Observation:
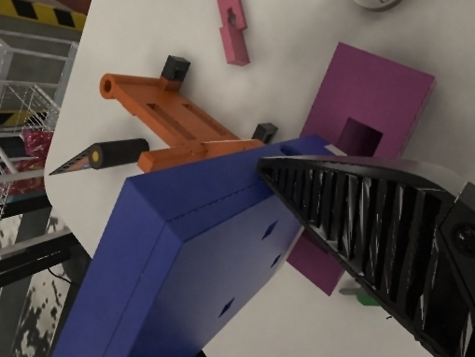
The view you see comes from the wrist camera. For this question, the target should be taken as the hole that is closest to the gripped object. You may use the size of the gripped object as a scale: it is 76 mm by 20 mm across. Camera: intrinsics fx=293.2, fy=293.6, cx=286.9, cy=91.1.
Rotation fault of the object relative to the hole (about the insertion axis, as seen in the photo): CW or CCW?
CW

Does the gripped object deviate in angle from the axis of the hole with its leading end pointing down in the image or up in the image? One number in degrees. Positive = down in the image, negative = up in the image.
0

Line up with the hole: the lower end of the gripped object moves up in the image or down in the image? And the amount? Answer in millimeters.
up, 7.6 mm

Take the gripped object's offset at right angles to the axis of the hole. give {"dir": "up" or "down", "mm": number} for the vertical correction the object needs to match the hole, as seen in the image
{"dir": "up", "mm": 7.6}
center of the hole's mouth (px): [337, 186]
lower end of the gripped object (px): [298, 202]
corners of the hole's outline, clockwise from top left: [348, 116], [383, 133], [327, 254], [297, 232]
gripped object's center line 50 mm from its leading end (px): [244, 238]
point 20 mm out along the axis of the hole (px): [325, 195]
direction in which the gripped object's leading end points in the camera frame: [0.46, 0.04, 0.89]
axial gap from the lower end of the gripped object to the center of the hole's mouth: 13.7 mm
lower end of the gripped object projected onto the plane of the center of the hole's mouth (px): [308, 195]
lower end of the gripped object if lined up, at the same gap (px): [329, 192]
